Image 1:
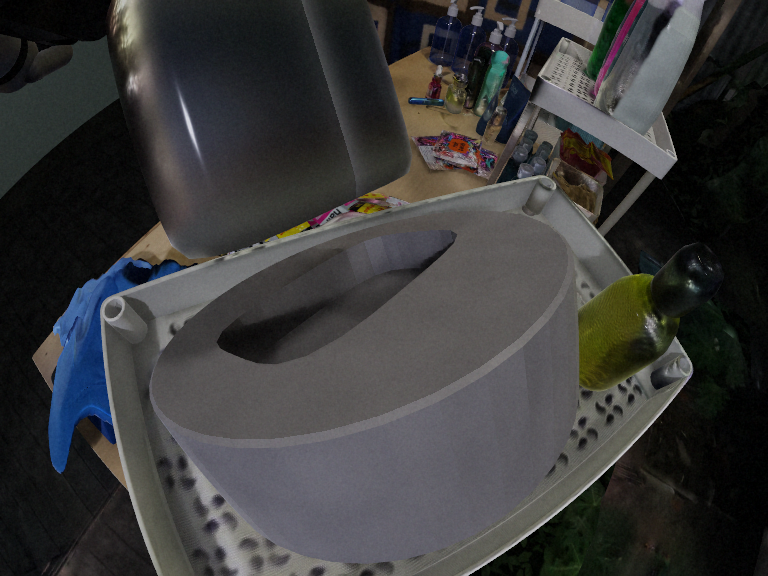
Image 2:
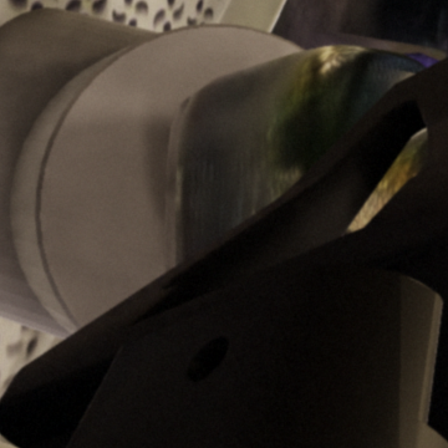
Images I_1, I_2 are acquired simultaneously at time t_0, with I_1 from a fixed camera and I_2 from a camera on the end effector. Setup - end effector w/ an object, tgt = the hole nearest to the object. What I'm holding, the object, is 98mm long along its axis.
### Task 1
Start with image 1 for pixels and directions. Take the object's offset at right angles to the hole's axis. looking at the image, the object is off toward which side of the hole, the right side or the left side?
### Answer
the left side

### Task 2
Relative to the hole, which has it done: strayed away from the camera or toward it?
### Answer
away

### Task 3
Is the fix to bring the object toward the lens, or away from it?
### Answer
Toward the lens, 5.4 mm.
